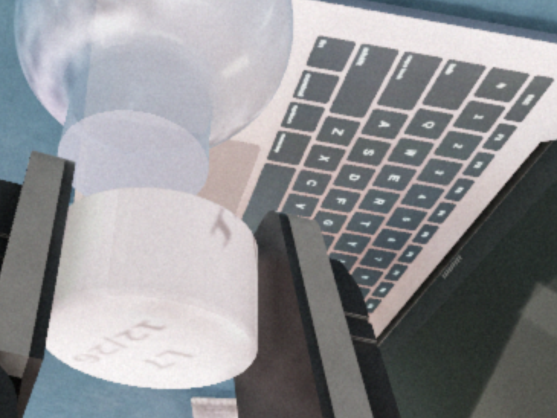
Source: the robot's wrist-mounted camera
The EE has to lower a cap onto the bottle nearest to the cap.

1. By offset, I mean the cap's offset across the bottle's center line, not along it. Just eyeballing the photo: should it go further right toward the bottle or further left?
It should go further left.
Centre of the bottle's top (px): (132, 165)
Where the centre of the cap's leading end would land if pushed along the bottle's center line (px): (162, 175)
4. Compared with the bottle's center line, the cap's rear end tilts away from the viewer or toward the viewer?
Away
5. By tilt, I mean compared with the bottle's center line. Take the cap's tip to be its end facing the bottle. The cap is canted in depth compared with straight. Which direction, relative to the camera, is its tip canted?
Toward the camera
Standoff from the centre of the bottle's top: 15.0 mm
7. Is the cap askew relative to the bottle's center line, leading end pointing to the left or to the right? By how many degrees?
Left, 1.2°
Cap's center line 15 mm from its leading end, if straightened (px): (143, 331)
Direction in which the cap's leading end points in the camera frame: [0.12, -0.78, 0.62]
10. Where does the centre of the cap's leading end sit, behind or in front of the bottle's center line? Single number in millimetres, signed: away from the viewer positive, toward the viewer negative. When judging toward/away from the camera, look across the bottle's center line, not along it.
+1.5
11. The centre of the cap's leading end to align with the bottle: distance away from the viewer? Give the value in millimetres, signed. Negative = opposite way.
-1.5
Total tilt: 4.3°
